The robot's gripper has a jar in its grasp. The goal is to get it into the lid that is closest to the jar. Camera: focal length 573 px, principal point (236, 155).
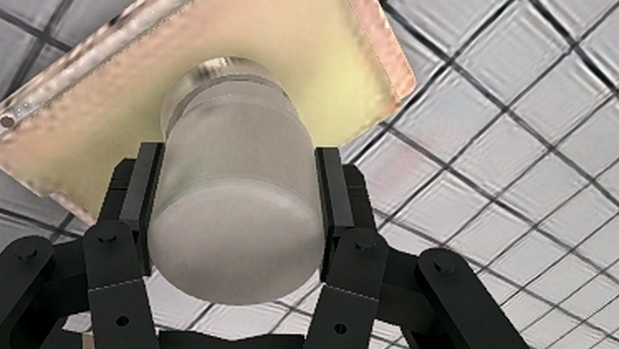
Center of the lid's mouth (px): (231, 132)
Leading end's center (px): (240, 134)
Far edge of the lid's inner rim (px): (249, 173)
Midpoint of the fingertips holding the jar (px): (238, 176)
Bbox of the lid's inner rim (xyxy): [172, 79, 288, 179]
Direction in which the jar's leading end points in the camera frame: [0.03, -0.61, 0.79]
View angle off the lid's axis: 38°
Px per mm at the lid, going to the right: 2.8
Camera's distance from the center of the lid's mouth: 20.2 cm
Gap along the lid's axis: 7.5 mm
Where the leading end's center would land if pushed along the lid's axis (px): (235, 122)
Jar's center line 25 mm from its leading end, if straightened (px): (261, 181)
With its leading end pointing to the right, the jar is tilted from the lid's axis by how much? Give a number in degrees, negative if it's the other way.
+15
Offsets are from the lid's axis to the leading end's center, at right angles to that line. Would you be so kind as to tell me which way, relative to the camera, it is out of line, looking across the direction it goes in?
Toward the camera
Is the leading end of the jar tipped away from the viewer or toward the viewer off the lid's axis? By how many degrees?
6° away
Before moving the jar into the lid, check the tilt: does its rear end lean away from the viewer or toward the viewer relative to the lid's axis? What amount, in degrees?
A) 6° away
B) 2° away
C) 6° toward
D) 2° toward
C
